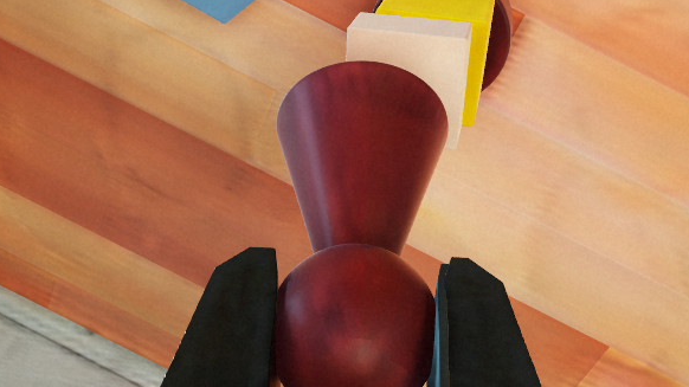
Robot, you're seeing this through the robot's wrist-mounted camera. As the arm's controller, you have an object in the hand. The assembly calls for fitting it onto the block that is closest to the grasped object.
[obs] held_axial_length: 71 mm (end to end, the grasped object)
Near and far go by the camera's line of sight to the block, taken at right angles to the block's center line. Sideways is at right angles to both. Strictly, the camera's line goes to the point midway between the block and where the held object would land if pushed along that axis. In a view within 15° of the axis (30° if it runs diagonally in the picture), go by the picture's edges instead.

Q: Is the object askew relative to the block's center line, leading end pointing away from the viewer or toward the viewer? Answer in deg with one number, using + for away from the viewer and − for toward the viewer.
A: -15
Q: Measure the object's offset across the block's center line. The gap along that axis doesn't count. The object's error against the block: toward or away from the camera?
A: Away
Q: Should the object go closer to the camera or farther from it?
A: Closer
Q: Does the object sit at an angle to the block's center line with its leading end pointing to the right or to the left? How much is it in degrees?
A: left, 17°
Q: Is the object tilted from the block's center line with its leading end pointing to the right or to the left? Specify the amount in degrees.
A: left, 17°
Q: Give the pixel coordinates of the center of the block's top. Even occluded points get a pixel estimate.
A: (402, 90)
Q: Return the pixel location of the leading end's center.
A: (362, 125)
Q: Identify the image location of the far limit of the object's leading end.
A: (330, 178)
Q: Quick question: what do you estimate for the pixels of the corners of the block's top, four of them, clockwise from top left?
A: (346, 26), (468, 38), (456, 152), (342, 137)
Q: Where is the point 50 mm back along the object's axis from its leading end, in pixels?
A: (356, 307)
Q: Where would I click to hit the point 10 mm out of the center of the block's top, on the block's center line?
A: (395, 105)
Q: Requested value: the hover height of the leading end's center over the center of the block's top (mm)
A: 11.6 mm
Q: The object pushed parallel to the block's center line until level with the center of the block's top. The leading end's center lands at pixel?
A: (372, 107)
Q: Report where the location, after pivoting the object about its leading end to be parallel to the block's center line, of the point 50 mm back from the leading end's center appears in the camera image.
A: (304, 235)
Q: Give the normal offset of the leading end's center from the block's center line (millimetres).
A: 8.9 mm
